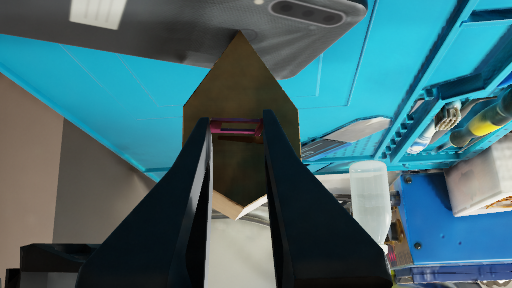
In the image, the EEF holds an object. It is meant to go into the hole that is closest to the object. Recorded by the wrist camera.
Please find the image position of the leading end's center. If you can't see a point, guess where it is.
[234, 133]

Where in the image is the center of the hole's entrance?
[242, 139]

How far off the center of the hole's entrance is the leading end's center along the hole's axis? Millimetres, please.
11 mm

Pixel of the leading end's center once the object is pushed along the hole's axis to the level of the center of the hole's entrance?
[230, 142]

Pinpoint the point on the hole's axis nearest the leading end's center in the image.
[246, 130]

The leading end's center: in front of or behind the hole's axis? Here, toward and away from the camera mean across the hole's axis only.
in front

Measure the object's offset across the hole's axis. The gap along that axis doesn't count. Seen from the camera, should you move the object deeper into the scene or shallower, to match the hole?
Deeper
